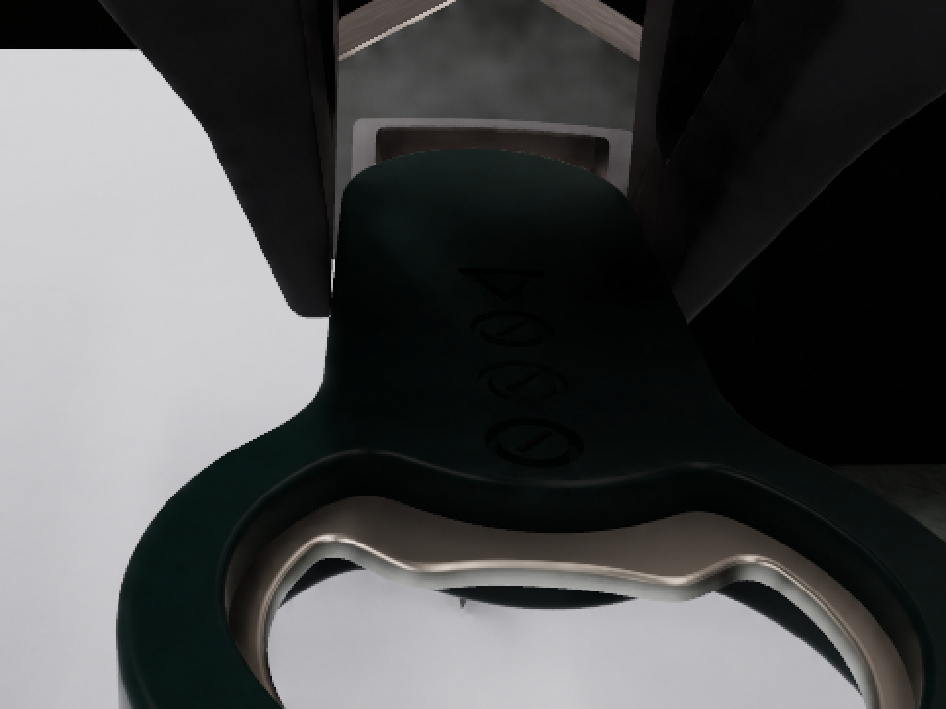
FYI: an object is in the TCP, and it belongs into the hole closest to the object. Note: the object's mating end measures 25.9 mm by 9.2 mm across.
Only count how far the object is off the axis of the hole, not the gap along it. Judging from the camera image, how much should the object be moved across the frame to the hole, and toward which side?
2 mm toward the right
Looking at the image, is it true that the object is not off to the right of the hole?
Yes
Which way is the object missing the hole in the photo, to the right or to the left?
It's missing it to the left.
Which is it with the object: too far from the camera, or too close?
Too close to the camera, 5 mm.
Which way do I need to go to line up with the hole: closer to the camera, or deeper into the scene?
Deeper into the scene.
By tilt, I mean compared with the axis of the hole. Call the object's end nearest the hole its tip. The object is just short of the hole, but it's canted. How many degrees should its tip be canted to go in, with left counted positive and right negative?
-2.0°
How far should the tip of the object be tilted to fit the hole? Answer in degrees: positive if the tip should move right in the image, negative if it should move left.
+2.0°
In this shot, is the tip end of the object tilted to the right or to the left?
It's tilted to the left.
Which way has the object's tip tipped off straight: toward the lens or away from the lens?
Toward the lens, by 2.2°.
